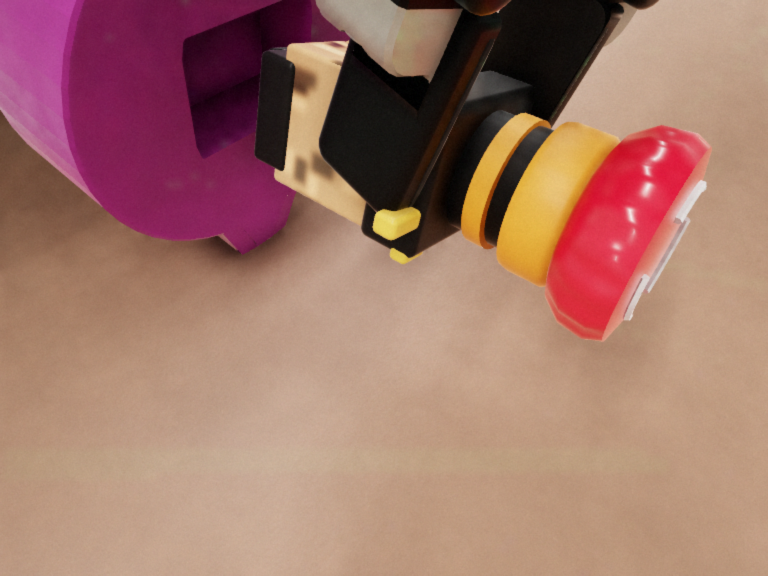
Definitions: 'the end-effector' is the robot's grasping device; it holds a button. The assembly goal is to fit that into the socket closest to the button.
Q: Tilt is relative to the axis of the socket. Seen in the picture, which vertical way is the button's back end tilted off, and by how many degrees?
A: Up, 6.0°

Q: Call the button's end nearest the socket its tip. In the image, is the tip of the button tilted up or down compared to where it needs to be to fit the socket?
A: down

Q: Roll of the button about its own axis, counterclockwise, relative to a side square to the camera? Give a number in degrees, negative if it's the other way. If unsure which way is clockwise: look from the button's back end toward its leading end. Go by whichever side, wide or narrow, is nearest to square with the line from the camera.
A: 21.1

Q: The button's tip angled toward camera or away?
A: away

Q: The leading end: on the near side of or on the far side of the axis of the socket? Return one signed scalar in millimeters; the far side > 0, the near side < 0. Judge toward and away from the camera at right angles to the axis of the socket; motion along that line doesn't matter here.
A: 4.3

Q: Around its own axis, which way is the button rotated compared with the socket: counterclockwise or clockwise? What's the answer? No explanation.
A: clockwise

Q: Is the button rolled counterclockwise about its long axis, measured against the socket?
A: no

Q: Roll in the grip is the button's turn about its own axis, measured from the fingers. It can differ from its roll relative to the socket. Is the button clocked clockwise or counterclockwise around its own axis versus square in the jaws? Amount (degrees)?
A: clockwise, 2.6 deg

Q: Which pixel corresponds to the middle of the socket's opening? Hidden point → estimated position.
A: (254, 76)

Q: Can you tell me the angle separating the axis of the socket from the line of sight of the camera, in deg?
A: 49.7 deg

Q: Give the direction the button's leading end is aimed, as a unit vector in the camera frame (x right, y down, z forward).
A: [-0.79, -0.46, 0.41]

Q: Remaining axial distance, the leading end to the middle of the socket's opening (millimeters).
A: 12.9 mm

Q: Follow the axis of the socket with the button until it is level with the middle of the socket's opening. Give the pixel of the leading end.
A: (271, 71)

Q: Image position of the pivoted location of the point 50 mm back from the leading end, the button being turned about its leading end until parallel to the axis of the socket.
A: (487, 204)

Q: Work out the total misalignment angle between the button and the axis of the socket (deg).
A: 7.1 deg
